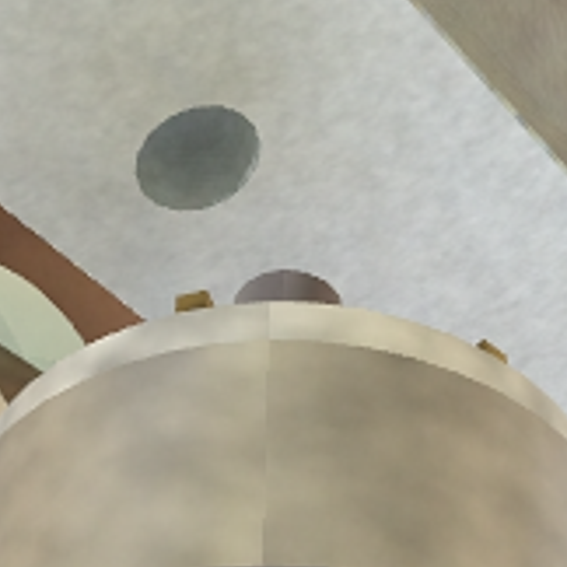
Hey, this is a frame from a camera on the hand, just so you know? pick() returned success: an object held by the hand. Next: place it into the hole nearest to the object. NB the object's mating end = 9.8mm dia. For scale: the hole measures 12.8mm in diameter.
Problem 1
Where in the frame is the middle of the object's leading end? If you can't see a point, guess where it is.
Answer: (287, 312)
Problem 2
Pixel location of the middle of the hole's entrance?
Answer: (198, 159)
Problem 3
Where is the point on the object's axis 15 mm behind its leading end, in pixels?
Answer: (285, 433)
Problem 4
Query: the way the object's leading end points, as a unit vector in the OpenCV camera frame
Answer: [0.04, -0.60, 0.80]
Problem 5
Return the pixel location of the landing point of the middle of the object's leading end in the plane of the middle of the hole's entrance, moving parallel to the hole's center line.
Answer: (205, 136)
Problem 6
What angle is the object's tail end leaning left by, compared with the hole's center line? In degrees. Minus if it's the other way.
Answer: 17
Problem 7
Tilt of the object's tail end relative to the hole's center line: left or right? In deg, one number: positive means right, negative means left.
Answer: -17
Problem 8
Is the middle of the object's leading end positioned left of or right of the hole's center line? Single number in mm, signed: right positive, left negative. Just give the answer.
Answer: 1.5
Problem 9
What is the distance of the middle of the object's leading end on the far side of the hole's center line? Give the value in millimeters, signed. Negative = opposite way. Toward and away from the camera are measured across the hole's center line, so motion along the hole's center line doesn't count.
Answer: -2.3
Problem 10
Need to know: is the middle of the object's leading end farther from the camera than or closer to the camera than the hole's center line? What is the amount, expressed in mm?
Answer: 2.3 mm closer
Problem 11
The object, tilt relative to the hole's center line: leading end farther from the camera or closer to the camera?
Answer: Farther
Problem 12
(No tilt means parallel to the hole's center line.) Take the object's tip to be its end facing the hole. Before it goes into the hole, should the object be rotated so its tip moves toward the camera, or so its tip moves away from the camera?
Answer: It should be rotated so its tip moves toward the camera.
